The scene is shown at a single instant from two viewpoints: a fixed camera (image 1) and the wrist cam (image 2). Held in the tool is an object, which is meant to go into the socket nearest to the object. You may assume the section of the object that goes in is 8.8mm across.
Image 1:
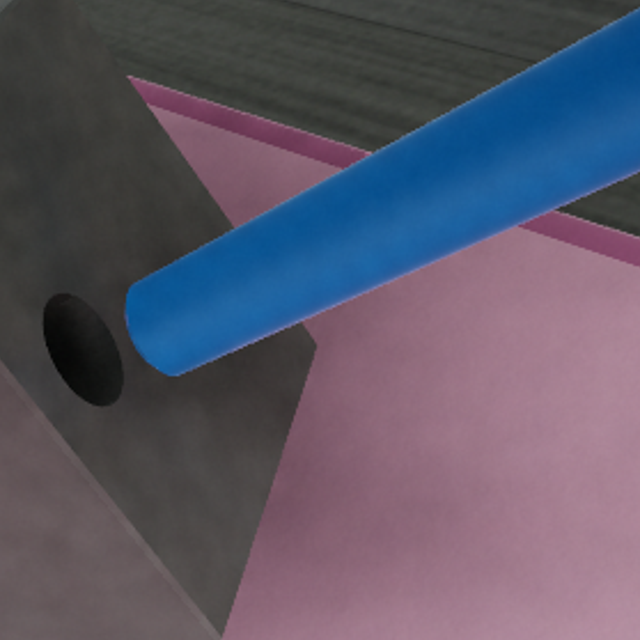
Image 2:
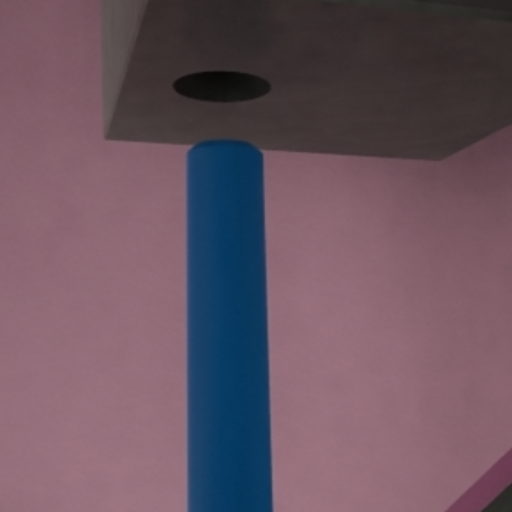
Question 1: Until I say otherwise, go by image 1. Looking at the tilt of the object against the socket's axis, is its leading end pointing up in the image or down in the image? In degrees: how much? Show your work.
Leading end at [149, 333]
30 mm back along its center line: [517, 151]
If it were straight, that would be at [513, 146]
The difference has a component of 6.8 px down in the image
At about 15.43 px/mm, that's 6.8 / 15.43 = 0.4 mm
Its rear end leans asin(0.4 / 30) = 1° that way, so its leading end points up in the image
=> up, 1°

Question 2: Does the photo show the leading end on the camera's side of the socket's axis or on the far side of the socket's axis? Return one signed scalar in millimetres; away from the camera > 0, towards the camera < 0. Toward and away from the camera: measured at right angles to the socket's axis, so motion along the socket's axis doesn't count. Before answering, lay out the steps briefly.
Image 1: leading end at [149, 333], socket at [84, 349]
Image 2: leading end at [224, 146], socket at [222, 87]
Let g be the gap along the axis, d the offset away from image 1's camera, and s the offset downward in image 1
s ≈ 1.2 mm
In image 1 it looks 5.0 mm out along the axis: 0.85 g + 0.52 d = 5.0
In image 2 it looks 0.2 mm across the axis (right is positive): 0.85 d - 0.52 s = 0.2
Solving: g = 5.3 mm, d = 1.0 mm
=> 1.0

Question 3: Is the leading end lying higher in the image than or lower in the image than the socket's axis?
lower

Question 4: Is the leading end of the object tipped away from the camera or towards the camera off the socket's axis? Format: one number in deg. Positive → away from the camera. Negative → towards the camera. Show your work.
If it were straight, the object would be seen about 61° from end-on
It's seen about 62° from end-on
Its rear end leans 62 - 61 = 1° away from the camera, so its leading end points towards the camera
=> -1
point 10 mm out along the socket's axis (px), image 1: [186, 296]
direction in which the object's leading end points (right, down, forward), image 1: [-0.74, 0.35, 0.57]
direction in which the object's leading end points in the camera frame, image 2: [-0.01, -0.99, -0.11]
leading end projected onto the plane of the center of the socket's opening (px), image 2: [224, 92]
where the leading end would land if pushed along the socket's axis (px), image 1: [96, 360]
